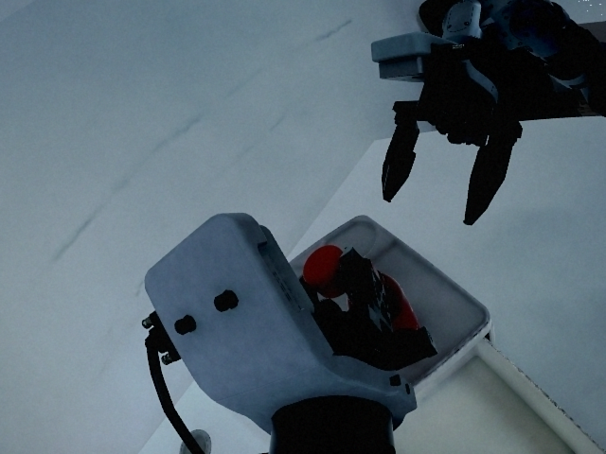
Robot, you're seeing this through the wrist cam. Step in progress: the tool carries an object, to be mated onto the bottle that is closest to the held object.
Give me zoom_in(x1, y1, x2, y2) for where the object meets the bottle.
zoom_in(290, 220, 400, 330)
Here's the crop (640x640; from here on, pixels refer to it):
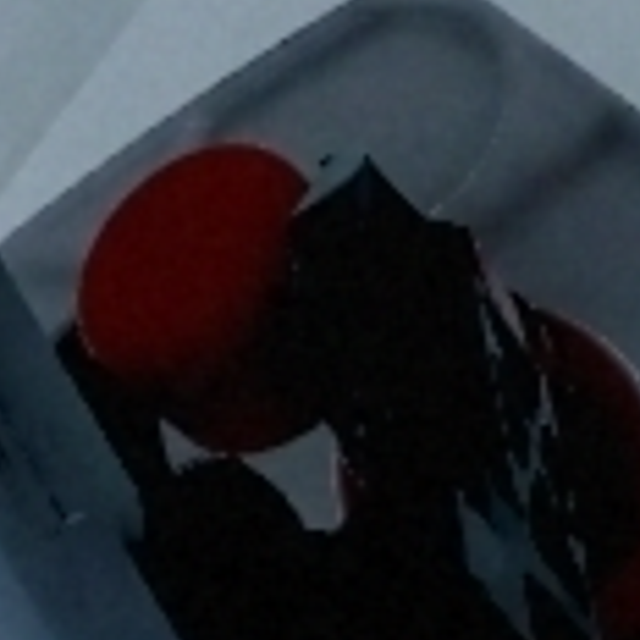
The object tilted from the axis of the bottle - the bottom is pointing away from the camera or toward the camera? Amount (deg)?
Away, 2°
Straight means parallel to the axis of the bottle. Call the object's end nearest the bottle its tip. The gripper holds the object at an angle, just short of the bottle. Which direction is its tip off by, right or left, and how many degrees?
Right, 7 degrees
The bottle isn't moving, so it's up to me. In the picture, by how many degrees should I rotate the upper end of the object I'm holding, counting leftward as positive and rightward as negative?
-7°
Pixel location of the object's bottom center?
(276, 340)
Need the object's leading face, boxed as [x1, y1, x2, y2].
[168, 230, 391, 457]
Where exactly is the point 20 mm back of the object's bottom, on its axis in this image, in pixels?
(178, 247)
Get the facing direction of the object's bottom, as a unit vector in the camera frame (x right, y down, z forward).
[0.60, 0.61, 0.52]
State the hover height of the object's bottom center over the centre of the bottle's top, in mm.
4.1 mm
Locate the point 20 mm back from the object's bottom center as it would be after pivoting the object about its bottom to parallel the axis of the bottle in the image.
(195, 228)
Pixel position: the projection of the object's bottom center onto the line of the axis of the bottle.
(372, 271)
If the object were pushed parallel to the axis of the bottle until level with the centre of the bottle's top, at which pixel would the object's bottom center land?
(291, 361)
